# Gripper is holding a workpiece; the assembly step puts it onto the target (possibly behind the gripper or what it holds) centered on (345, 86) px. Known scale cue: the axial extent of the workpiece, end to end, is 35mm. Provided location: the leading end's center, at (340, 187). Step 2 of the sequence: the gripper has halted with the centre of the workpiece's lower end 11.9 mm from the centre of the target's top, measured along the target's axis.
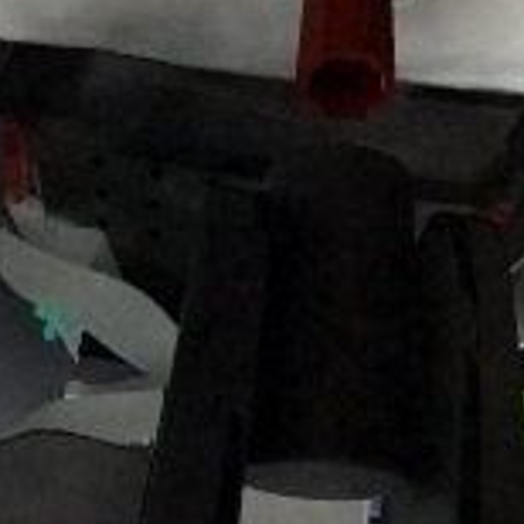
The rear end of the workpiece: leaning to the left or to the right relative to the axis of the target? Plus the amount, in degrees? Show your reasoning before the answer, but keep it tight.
Leading end at (340, 187)
30 mm back along its center line: (323, 438)
If it were straight, that would be at (328, 437)
The difference has a component of 4.3 px to the left
At about 11.08 px/mm, that's 4.3 / 11.08 = 0.4 mm
Its rear end leans asin(0.4 / 30) = 1° that way, so its leading end points to the right
=> 1° left
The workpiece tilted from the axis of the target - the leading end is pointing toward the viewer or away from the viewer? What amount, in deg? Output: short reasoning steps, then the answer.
Leading end at (340, 187)
30 mm back along its center line: (323, 438)
If it were straight, that would be at (328, 437)
The difference has a component of 1.4 px away from the viewer
At about 3.07 px/mm, that's 1.4 / 3.07 = 0.5 mm
Its rear end leans asin(0.5 / 30) = 1° that way, so its leading end points toward the viewer
=> 1° toward
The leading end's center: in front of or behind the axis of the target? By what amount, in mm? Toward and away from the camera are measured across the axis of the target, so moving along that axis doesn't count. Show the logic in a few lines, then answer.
Leading end at (340, 187), target at (345, 86)
Gap along the axis ≈ 11.9 mm
Pushed straight on, it lands at (343, 111)
Its miss has a component of 24.4 px away from the viewer
Scale that way ≈ 5.52 px/mm
Offset = 24.4 / 5.52 = 4.4 mm
=> 4.4 mm behind
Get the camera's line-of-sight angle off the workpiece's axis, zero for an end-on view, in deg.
54
